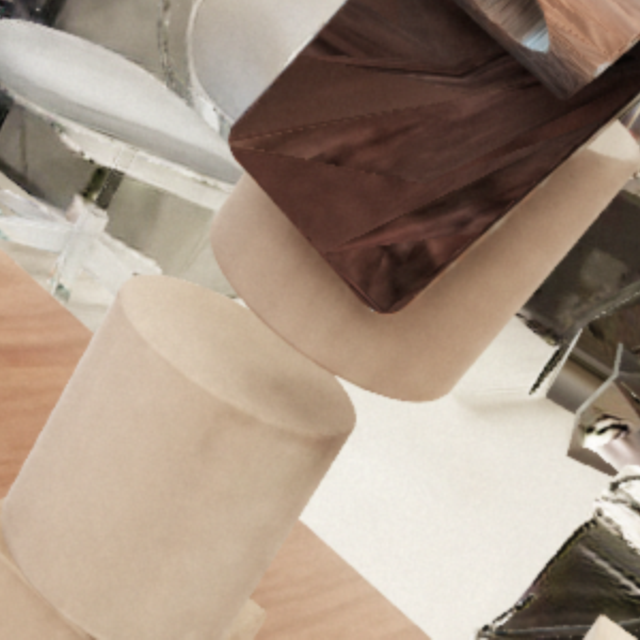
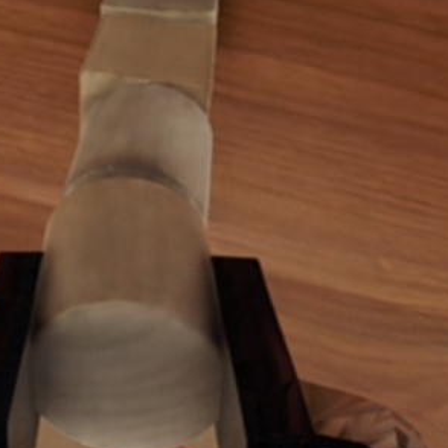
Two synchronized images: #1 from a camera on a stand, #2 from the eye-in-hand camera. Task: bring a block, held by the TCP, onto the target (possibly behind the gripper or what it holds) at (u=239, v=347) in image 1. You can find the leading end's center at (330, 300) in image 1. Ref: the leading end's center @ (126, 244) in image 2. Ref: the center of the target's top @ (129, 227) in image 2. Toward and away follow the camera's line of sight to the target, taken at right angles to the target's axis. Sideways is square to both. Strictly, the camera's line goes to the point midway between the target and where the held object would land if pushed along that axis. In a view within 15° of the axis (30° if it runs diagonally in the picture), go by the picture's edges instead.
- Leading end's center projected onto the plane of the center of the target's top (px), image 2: (133, 205)
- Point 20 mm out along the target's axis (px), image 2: (113, 310)
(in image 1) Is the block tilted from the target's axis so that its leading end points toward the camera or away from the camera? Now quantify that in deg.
Away, 9.2°
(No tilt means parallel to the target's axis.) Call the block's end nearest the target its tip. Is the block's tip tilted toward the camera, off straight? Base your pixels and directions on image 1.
No.
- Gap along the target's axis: 10.1 mm
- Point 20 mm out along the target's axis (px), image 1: (334, 188)
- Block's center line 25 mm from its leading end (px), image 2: (125, 357)
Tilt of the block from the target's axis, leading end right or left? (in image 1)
Left
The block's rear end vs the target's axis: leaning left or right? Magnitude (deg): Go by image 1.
Right, 4.8°
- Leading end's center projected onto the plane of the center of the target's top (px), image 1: (281, 380)
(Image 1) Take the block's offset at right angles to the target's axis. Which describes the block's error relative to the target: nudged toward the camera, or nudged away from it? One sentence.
It's nudged toward the camera.
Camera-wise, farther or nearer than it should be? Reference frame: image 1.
Nearer
